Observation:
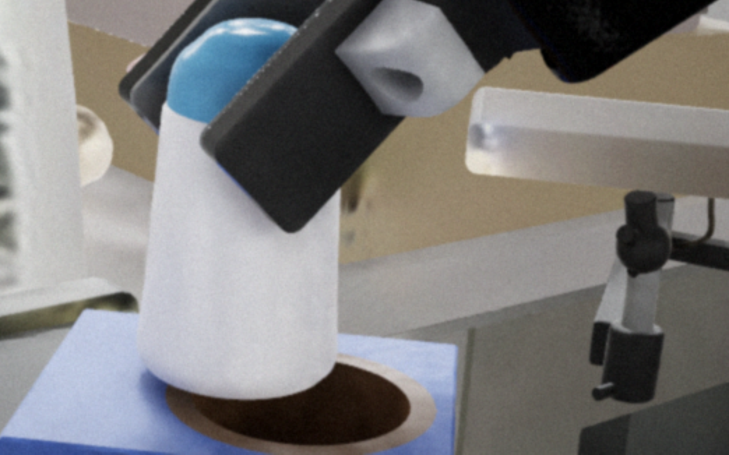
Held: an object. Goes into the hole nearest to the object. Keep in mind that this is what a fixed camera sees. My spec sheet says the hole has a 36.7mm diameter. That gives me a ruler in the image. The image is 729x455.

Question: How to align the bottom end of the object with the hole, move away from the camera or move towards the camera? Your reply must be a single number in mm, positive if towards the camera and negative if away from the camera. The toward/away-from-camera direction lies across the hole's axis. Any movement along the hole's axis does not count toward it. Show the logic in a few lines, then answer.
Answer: Lower end at (235, 363), hole at (301, 398)
Gap along the axis ≈ 2.0 mm
Pushed straight in, it lands at (235, 374)
Its miss has a component of 20.2 px away from the camera
Scale that way ≈ 2.31 px/mm
Offset = 20.2 / 2.31 = 8.7 mm
Answer: 8.7

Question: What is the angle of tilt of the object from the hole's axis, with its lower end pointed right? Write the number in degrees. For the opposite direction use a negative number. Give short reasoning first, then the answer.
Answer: Lower end at (235, 363)
50 mm back along its center line: (254, 82)
If it were straight, that would be at (252, 80)
The difference has a component of 2.5 px right
At about 6.11 px/mm, that's 2.5 / 6.11 = 0.4 mm
Its top leans asin(0.4 / 50) = 0° that way
Answer: 0

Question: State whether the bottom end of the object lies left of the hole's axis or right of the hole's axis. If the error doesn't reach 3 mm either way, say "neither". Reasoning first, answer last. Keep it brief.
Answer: Lower end at (235, 363), hole at (301, 398)
Gap along the axis ≈ 2.0 mm
Pushed straight in, it lands at (235, 374)
Its miss has a component of 67.3 px left
Scale that way ≈ 5.89 px/mm
Offset = 67.3 / 5.89 = 11.4 mm
Answer: left

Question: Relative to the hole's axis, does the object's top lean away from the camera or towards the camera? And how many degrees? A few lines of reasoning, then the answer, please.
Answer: If it were straight, the object would be seen about 68° from end-on
It's seen about 66° from end-on
Its top leans 68 - 66 = 2° towards the camera, so its lower end points away from the camera
Answer: towards, 2 deg

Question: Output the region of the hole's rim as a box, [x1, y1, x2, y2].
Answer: [192, 357, 410, 445]

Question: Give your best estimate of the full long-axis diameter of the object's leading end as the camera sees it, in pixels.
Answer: 191 px

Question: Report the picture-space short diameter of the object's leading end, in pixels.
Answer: 77 px

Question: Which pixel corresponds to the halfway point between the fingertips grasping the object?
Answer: (197, 162)

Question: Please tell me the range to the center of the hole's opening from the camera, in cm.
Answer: 28.2 cm

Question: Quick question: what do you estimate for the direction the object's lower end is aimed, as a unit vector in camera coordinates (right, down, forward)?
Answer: [-0.08, 0.95, 0.29]
